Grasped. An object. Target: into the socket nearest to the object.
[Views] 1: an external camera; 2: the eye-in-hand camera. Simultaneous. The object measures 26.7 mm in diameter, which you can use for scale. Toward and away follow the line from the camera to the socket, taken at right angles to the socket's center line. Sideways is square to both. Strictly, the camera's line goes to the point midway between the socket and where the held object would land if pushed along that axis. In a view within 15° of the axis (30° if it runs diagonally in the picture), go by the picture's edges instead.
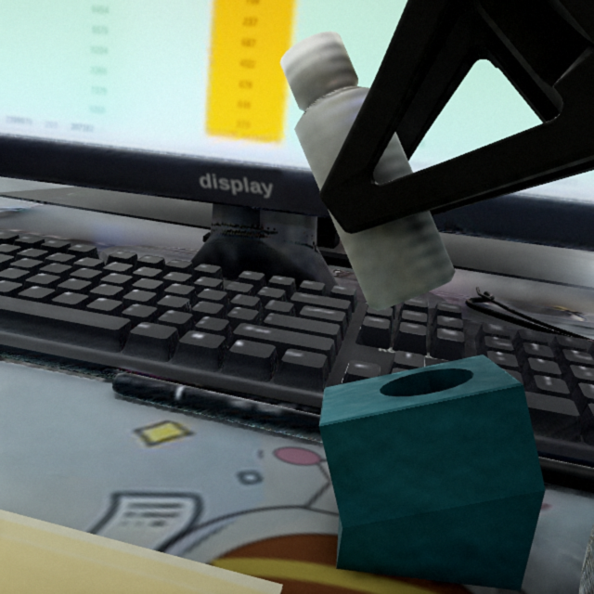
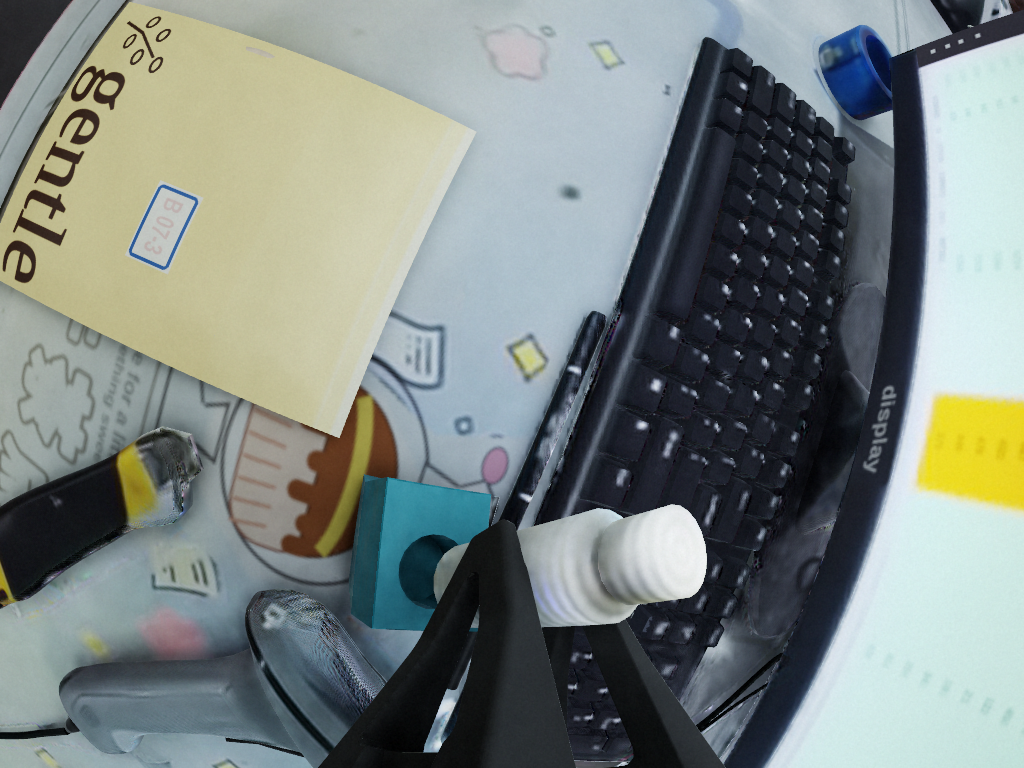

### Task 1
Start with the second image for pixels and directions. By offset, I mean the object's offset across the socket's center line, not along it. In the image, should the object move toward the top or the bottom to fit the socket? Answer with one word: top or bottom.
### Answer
top
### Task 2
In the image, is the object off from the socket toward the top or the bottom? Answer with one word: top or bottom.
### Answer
bottom
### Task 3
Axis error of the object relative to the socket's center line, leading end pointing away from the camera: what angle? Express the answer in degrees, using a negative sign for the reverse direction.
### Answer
-3
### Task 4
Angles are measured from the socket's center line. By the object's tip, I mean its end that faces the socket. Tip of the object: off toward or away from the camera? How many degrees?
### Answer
Toward, 3°
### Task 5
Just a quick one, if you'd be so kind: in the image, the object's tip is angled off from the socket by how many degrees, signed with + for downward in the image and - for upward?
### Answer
+11°
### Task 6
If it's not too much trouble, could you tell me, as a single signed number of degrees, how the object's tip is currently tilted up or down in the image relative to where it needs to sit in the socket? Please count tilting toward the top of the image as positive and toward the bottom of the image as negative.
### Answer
-11°
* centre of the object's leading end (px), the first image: (413, 295)
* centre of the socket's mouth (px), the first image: (425, 381)
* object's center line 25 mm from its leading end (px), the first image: (380, 217)
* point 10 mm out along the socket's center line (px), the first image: (418, 349)
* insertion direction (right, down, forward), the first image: [0.22, 0.97, 0.06]
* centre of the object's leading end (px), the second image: (468, 585)
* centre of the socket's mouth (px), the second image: (434, 572)
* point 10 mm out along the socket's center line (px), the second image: (446, 574)
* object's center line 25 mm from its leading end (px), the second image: (516, 580)
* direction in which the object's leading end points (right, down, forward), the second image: [-0.60, 0.38, 0.70]
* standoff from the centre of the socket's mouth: 2.6 cm
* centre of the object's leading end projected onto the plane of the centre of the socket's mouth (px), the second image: (435, 577)
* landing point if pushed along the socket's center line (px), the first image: (432, 380)
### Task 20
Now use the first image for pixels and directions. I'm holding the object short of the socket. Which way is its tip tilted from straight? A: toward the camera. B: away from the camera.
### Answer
A
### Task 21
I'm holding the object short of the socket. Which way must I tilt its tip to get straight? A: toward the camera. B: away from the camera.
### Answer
B
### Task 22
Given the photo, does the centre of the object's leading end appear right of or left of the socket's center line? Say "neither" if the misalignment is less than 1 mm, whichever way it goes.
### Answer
right
